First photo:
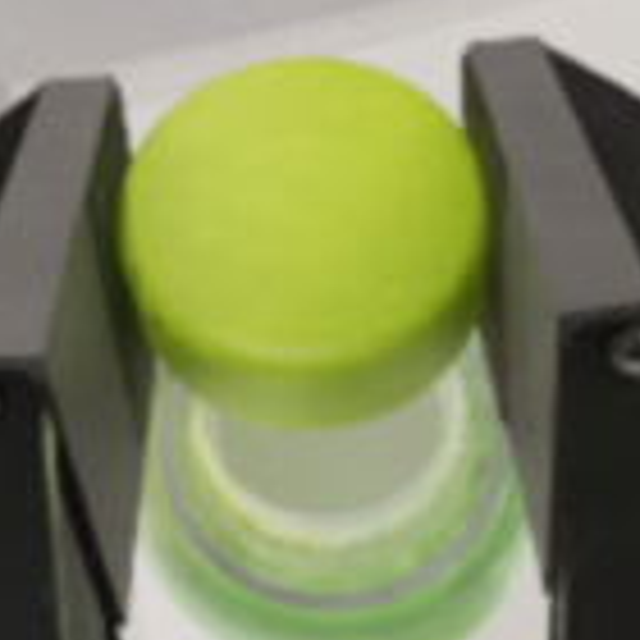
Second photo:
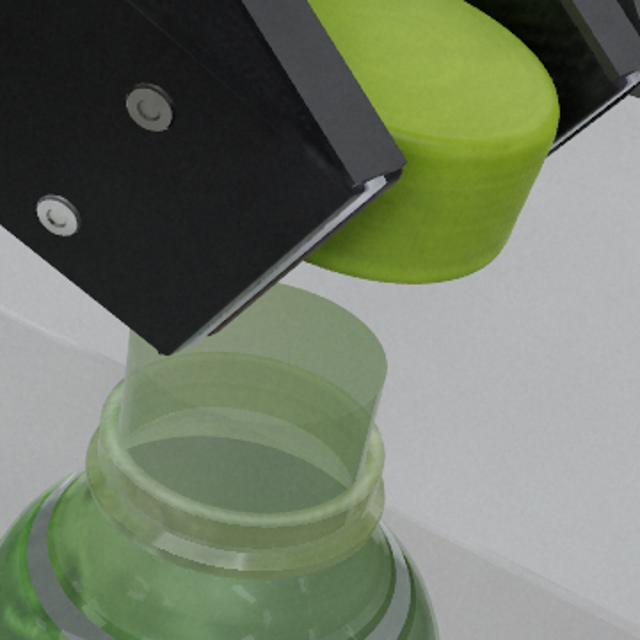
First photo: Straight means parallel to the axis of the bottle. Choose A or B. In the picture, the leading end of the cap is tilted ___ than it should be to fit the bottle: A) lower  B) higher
A
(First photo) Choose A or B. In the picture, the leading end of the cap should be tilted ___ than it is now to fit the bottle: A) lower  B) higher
B
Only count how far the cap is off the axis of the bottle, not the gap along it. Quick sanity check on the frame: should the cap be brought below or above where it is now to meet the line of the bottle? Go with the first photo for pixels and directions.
Below
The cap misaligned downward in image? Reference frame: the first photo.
No
